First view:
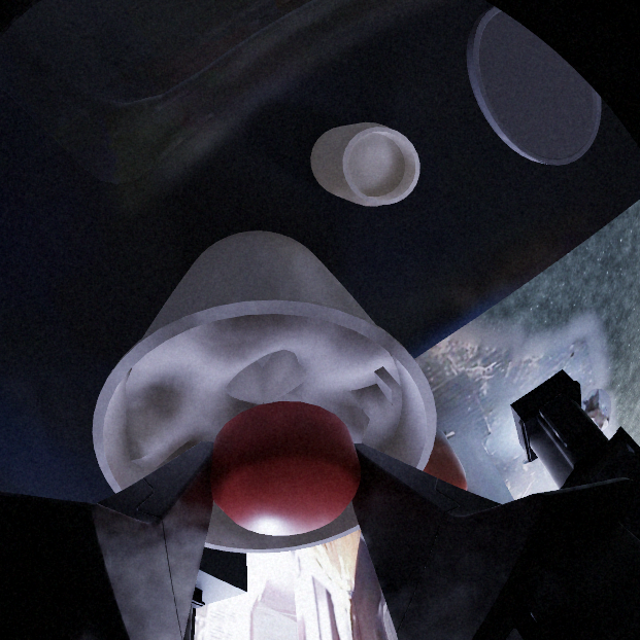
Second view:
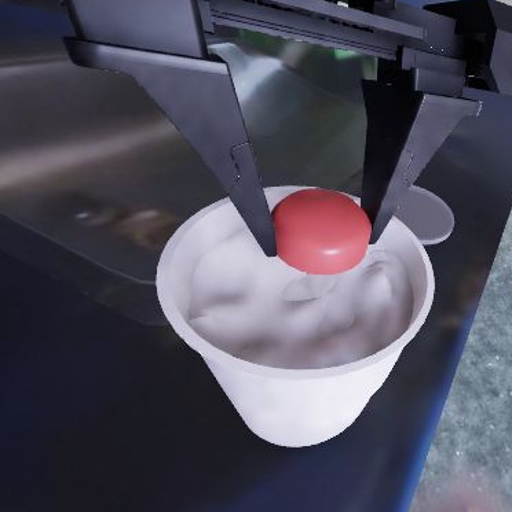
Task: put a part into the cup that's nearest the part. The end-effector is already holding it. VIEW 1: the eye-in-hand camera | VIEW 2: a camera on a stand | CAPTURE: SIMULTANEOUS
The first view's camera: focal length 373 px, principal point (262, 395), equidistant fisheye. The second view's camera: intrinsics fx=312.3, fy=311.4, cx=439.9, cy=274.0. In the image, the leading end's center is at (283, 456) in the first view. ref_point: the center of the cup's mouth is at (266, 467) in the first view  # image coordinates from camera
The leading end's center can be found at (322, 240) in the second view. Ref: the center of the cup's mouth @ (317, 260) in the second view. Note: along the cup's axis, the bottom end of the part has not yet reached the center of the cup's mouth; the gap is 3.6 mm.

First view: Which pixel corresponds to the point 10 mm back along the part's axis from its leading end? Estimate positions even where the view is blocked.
(285, 482)

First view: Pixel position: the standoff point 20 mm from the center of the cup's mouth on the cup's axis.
(270, 519)

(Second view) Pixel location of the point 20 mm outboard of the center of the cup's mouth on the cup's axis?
(319, 228)

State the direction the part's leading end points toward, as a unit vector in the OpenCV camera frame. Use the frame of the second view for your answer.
[-0.32, 0.63, 0.71]

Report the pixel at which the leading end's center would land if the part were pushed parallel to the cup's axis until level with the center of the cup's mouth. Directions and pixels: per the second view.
(321, 246)

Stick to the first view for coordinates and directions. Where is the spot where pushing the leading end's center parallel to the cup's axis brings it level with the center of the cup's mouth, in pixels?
(282, 447)

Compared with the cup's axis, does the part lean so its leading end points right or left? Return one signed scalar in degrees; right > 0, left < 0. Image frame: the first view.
1

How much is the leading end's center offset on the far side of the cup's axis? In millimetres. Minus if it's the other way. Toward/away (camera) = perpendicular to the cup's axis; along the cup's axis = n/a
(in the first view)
-8.4

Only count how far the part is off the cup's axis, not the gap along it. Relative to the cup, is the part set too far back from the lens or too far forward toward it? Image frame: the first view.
Too far forward toward the lens, 8.4 mm.

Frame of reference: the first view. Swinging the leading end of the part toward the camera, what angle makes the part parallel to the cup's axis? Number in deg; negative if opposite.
-1

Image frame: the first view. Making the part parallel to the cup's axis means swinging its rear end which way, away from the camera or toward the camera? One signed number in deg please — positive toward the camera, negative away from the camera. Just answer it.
1

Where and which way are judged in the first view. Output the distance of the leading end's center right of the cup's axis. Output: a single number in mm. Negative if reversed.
5.2
